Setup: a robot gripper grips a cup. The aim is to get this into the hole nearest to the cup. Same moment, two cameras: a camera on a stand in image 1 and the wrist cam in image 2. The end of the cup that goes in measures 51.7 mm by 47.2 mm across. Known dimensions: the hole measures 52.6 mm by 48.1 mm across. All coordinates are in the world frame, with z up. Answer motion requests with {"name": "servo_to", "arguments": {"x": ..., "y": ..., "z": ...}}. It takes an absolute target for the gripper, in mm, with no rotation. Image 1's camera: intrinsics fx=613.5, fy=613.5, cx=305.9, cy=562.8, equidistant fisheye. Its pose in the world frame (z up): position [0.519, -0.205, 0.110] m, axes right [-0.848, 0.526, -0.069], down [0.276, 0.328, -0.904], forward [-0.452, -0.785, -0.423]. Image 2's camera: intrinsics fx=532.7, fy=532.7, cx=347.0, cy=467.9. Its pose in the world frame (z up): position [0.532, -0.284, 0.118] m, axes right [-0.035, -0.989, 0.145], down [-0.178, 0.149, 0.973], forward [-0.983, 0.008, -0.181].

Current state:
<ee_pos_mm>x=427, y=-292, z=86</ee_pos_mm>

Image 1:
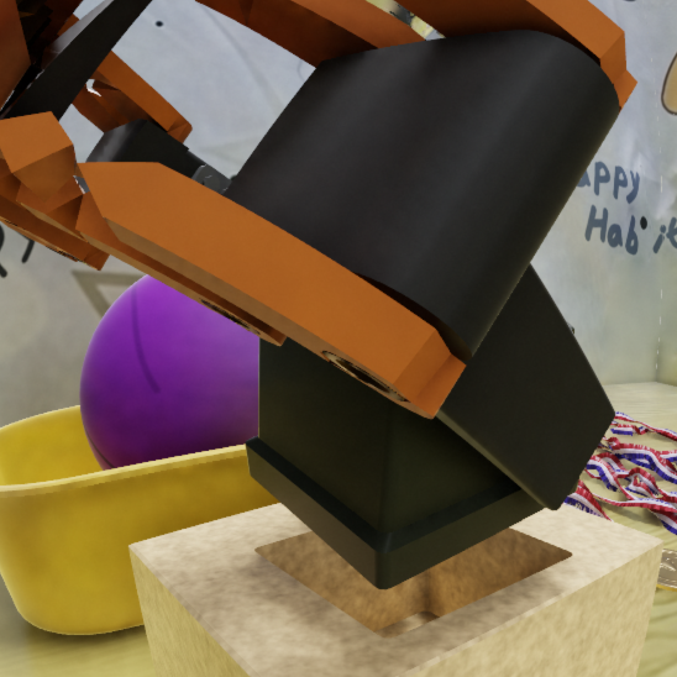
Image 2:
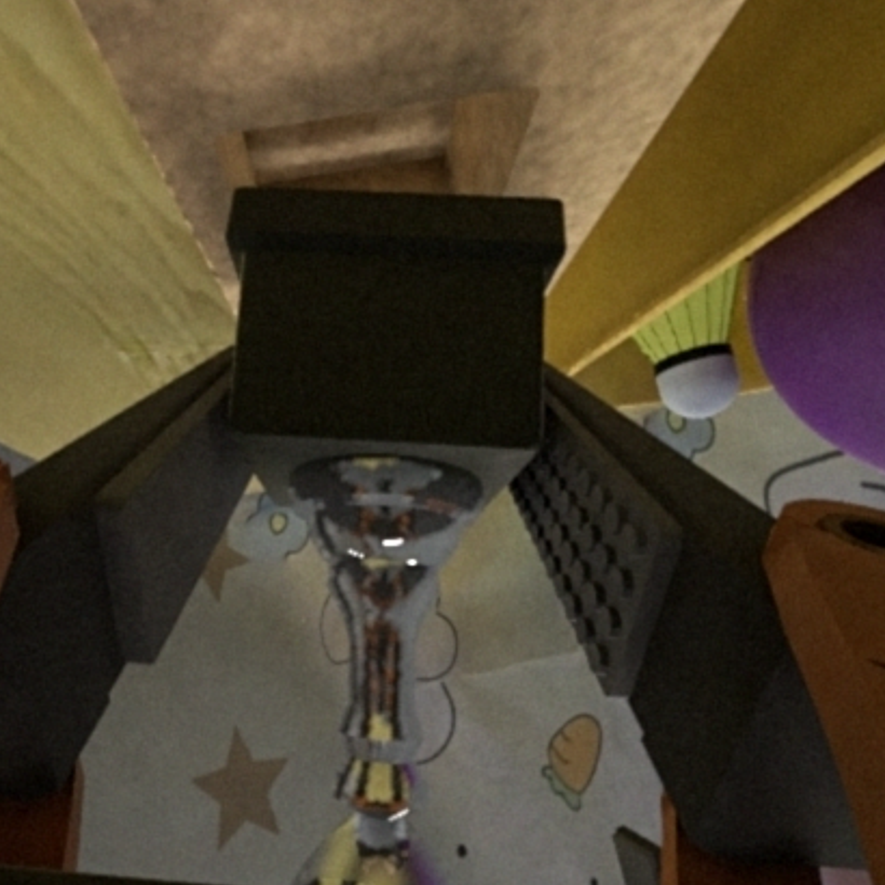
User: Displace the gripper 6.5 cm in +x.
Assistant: {"name": "servo_to", "arguments": {"x": 492, "y": -292, "z": 86}}
